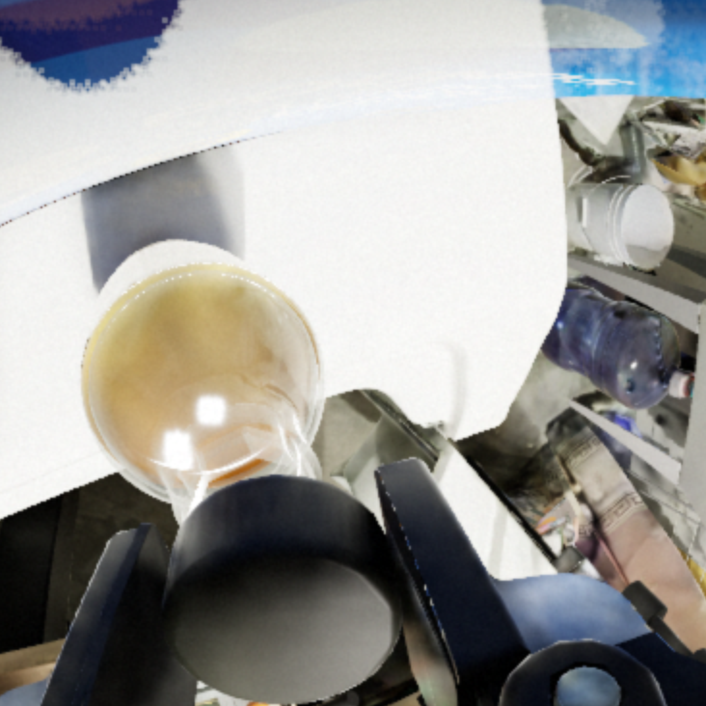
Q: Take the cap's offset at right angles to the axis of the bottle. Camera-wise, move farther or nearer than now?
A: Farther
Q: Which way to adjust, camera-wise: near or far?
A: Far.
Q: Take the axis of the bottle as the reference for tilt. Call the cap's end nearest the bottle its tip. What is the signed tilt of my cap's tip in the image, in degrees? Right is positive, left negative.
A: 15°
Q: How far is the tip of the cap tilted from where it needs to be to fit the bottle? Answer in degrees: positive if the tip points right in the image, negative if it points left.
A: +15°
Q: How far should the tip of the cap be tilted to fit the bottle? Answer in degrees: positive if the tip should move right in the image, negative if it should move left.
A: -15°
